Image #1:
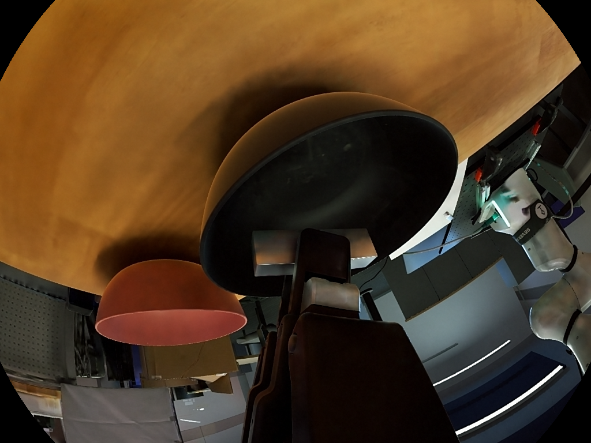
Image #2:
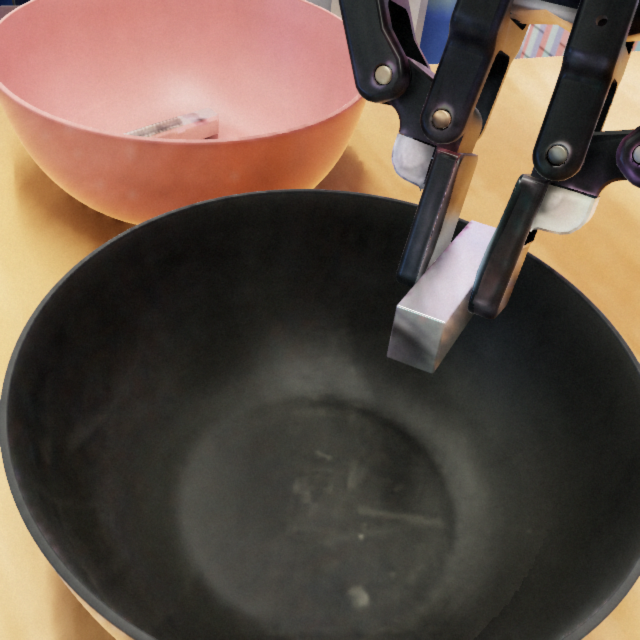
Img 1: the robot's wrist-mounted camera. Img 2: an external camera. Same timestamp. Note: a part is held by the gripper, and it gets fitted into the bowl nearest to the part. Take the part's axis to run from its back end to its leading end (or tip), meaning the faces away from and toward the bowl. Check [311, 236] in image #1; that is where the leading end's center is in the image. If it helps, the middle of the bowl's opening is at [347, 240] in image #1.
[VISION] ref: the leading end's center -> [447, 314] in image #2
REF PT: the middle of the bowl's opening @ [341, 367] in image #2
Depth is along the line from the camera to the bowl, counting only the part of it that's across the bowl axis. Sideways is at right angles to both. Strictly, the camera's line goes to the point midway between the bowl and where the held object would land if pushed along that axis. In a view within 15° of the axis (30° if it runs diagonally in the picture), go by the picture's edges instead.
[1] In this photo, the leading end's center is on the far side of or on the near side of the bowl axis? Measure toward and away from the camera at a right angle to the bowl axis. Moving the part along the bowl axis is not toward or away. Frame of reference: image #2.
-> Far side
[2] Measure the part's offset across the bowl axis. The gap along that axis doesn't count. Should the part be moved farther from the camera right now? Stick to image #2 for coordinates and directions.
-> No
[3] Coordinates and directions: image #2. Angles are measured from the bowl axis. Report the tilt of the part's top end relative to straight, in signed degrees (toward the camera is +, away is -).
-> -8°
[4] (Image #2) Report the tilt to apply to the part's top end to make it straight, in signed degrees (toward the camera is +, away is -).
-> +8°
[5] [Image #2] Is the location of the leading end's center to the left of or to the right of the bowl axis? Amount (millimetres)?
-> 25.1 mm right
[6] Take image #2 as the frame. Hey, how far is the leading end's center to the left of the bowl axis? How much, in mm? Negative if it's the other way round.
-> -25.1
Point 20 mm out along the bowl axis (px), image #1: [361, 268]
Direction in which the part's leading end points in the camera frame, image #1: [-0.19, -0.82, 0.54]
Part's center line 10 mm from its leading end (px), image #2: [454, 284]
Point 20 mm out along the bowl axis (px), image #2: [350, 311]
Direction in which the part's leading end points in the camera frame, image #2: [-0.10, 0.81, 0.57]
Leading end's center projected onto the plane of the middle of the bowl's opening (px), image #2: [444, 324]
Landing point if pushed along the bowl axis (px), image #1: [308, 229]
